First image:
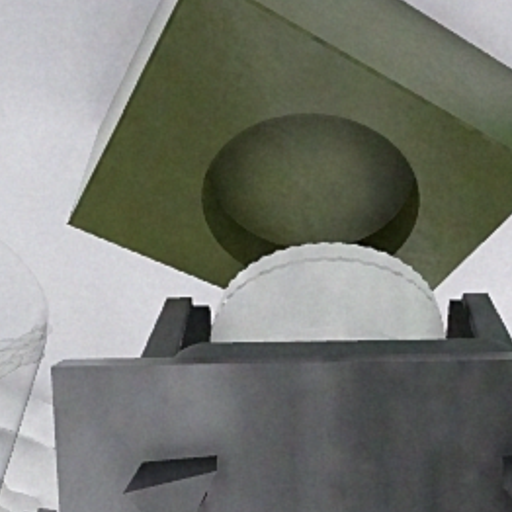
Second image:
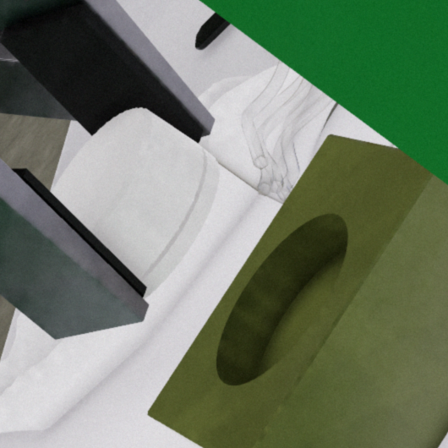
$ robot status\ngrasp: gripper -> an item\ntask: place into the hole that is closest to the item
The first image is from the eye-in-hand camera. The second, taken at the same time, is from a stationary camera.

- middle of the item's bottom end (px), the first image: x=327, y=326
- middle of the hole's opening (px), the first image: x=310, y=207
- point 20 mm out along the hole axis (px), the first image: x=308, y=279
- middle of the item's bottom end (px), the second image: x=159, y=233
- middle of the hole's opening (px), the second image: x=281, y=298
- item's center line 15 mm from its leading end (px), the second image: x=102, y=193
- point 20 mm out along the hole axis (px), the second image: x=207, y=247
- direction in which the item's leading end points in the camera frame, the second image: [0.75, 0.53, 0.39]
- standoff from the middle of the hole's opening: 31 mm
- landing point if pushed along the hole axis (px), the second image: x=274, y=312
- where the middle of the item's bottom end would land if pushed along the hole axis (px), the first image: x=328, y=210
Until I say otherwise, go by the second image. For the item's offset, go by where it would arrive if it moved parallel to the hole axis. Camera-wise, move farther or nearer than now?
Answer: Farther
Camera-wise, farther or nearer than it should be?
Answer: Nearer
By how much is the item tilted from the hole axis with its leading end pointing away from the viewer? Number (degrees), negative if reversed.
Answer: +2
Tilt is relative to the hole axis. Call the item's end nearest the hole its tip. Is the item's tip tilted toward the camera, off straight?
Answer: No.
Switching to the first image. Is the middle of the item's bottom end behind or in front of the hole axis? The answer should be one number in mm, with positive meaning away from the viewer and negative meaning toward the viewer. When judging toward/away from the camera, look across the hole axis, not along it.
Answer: +1
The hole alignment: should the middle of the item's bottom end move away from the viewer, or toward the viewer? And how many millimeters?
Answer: toward, 1 mm
